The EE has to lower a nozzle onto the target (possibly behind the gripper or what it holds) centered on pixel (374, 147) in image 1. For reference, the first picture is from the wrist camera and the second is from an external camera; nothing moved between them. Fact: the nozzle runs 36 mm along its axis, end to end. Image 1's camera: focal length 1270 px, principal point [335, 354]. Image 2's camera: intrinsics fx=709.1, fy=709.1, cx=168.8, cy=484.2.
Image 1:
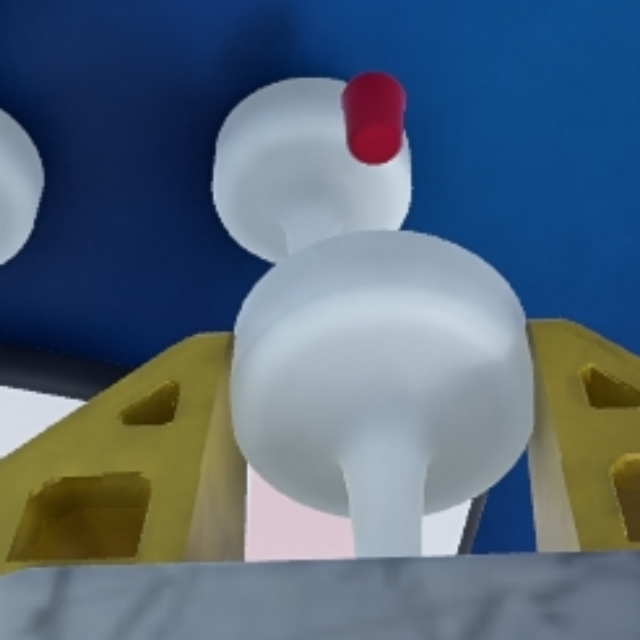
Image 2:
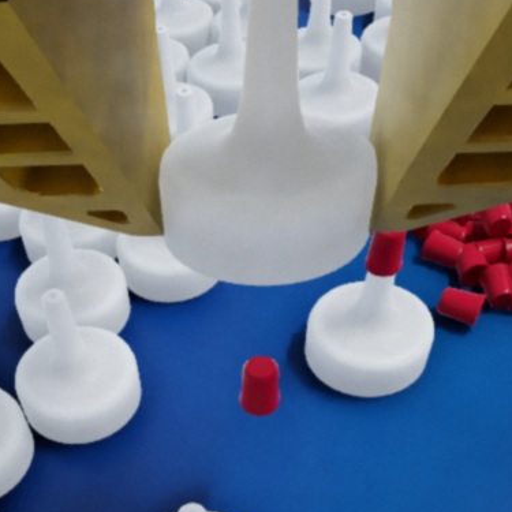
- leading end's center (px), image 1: [380, 351]
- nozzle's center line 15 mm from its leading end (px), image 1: [384, 445]
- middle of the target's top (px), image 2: [260, 366]
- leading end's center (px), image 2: [264, 226]
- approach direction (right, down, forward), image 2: [0.09, 0.54, 0.84]
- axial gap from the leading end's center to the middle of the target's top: 34 mm
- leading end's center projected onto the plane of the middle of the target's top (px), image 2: [259, 372]
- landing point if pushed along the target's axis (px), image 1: [374, 157]
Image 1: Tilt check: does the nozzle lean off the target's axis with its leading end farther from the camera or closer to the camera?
farther
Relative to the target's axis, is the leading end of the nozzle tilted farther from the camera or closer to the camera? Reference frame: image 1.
farther
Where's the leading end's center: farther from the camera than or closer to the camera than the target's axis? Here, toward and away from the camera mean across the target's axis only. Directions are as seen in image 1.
farther
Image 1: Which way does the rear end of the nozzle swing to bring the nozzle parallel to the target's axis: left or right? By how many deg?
0°
